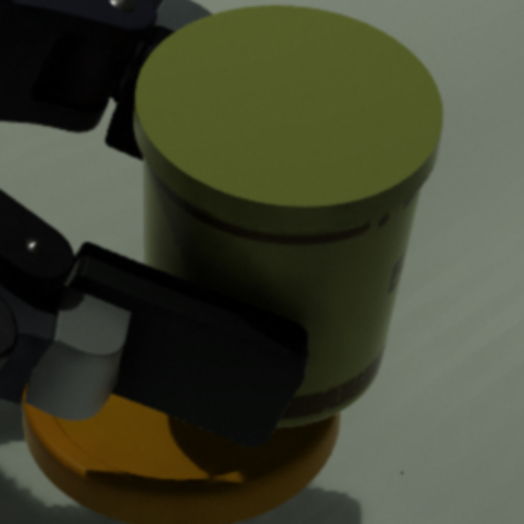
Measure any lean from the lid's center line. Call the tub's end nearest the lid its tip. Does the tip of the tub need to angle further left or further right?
Further right
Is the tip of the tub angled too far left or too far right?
Too far left
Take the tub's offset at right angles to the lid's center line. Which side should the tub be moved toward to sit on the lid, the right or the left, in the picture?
left
